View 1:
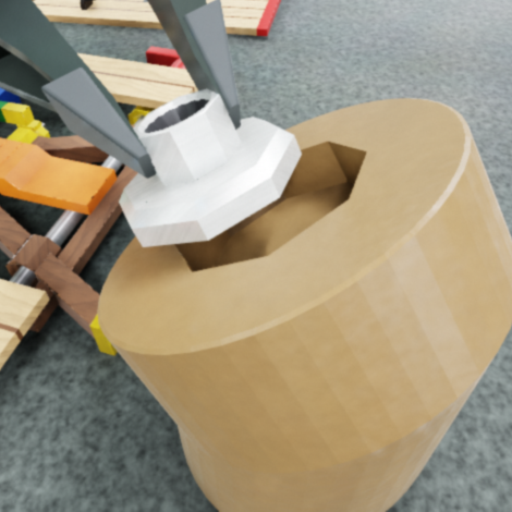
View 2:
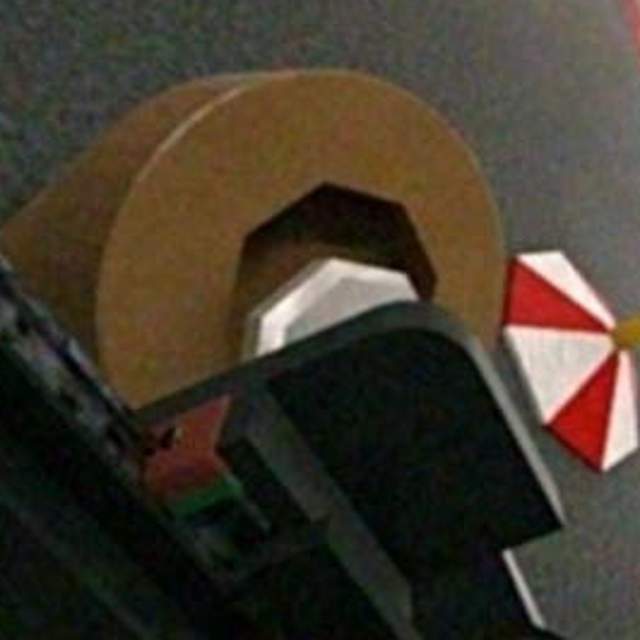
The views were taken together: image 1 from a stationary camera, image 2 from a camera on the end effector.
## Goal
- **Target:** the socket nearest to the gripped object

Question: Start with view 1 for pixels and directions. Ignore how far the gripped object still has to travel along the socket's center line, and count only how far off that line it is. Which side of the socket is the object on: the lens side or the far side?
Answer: the far side
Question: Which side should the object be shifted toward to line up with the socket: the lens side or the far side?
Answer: the lens side
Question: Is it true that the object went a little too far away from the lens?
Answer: Yes
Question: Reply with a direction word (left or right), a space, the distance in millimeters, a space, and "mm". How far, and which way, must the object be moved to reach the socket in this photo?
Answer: right 10.2 mm
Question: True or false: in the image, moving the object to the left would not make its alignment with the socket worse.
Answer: False
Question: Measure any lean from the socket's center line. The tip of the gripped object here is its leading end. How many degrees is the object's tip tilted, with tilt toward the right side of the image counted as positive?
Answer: -5°
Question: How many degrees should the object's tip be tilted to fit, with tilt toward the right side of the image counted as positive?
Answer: 5°
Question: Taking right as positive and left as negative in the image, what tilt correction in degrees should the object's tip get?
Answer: 5°
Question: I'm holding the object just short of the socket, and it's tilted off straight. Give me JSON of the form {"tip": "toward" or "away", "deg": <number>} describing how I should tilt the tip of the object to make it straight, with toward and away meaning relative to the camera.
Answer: {"tip": "toward", "deg": 7}
